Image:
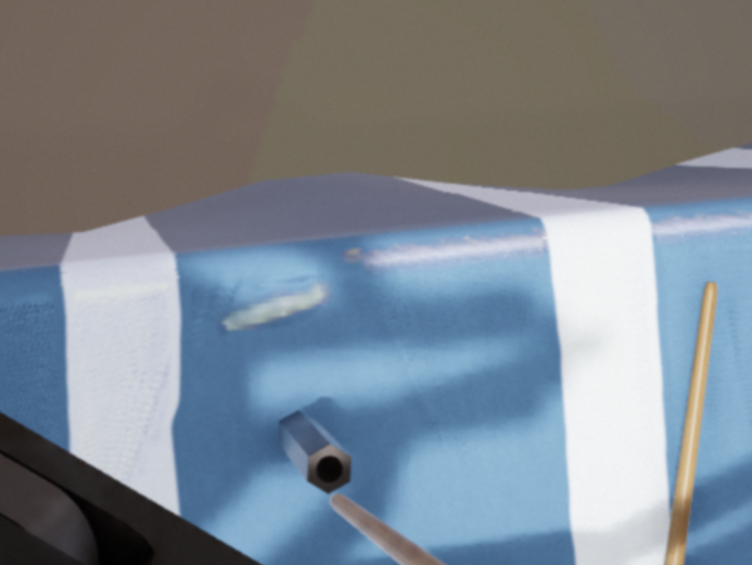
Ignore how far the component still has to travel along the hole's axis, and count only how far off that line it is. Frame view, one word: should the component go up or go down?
up
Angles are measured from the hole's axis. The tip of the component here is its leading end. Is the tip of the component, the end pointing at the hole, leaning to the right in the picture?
No
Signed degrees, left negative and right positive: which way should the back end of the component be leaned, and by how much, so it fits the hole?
-6°
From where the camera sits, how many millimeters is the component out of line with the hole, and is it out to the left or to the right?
0.7 mm, to the left
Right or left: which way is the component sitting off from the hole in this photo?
left
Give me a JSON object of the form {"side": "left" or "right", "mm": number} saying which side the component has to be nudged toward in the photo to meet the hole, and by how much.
{"side": "right", "mm": 0.7}
